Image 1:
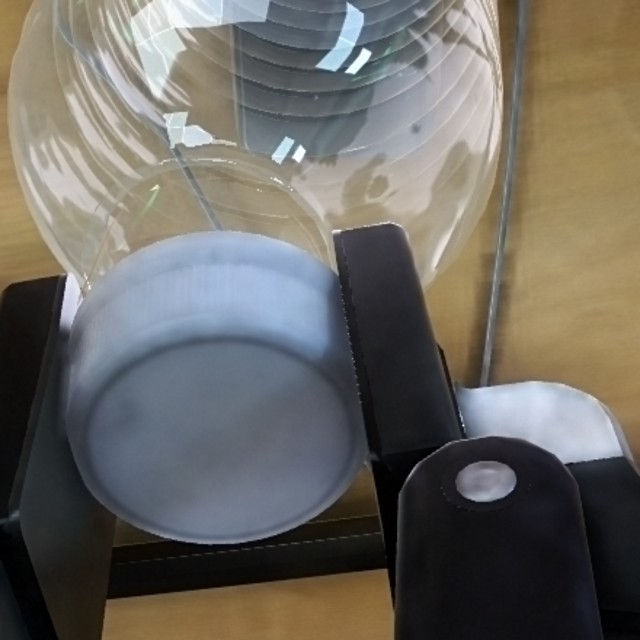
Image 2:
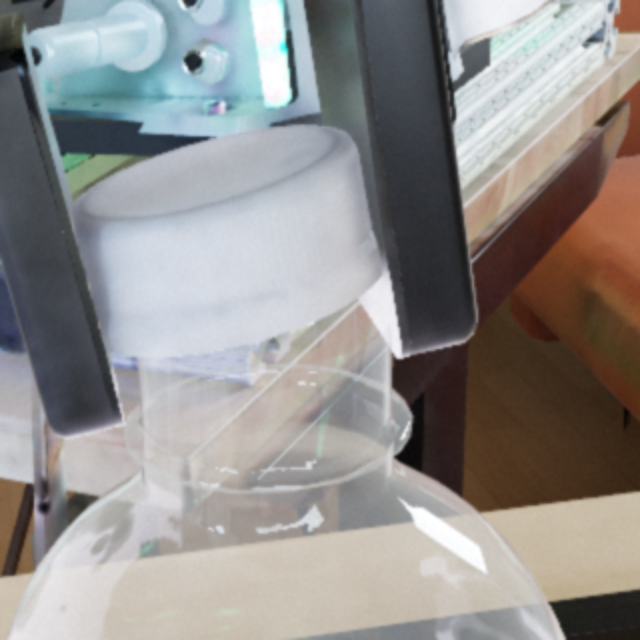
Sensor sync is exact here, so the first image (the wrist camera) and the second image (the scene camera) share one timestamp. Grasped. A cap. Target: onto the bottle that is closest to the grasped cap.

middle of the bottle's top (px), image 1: (211, 281)
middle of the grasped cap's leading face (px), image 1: (220, 354)
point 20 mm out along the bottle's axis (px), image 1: (178, 406)
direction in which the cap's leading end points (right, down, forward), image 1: [-0.06, -0.57, 0.82]
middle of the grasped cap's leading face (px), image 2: (229, 296)
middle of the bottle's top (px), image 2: (263, 412)
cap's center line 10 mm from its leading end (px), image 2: (208, 195)
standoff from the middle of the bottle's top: 12.4 mm
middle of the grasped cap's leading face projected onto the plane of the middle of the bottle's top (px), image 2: (234, 415)
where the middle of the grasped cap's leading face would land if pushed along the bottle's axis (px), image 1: (238, 280)

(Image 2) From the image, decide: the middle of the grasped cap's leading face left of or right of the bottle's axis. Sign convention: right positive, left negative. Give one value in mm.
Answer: -2.7

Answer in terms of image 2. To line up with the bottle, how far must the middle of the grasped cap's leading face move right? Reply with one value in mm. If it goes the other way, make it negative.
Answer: +2.7

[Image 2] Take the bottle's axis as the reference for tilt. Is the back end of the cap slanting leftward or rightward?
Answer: It slants leftward.

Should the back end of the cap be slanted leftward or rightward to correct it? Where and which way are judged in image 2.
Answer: It should be slanted rightward.

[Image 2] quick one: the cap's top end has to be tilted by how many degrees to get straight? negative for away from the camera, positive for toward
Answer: +2°

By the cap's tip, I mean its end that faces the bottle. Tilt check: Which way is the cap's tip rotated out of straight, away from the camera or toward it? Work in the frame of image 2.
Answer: The tip is rotated 2° toward the camera.
